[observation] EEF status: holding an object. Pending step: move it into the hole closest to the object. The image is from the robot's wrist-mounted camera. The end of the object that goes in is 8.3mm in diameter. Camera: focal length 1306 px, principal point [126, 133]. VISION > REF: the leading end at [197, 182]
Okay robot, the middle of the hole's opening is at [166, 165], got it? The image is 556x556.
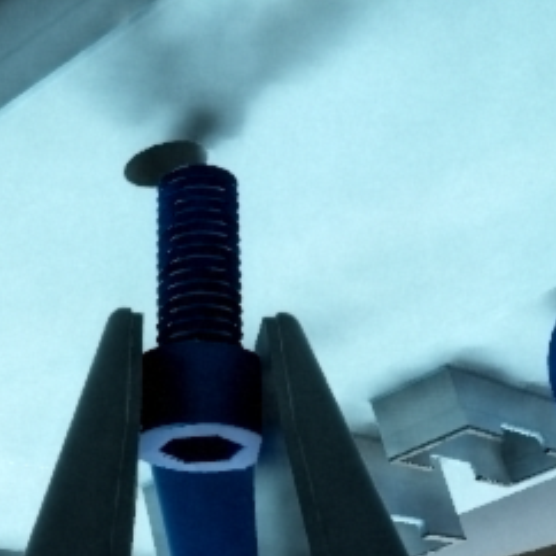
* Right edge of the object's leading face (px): [238, 180]
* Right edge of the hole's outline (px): [208, 154]
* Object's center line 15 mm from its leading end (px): [198, 315]
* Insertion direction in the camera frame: [-0.20, -0.83, 0.52]
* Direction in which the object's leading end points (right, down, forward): [0.03, -0.83, 0.55]
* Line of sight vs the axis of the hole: 61°
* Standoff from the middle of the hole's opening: 4 mm
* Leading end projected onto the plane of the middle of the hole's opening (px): [188, 148]
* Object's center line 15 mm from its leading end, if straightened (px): [233, 314]
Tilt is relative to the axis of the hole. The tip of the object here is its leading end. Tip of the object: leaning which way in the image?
Right
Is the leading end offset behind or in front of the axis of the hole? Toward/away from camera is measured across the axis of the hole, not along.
In front
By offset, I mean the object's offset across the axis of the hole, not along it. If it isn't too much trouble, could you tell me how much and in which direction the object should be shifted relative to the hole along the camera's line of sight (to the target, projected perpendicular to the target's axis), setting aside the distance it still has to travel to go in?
2 mm away from the camera
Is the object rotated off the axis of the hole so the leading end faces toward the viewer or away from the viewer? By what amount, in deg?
4° away
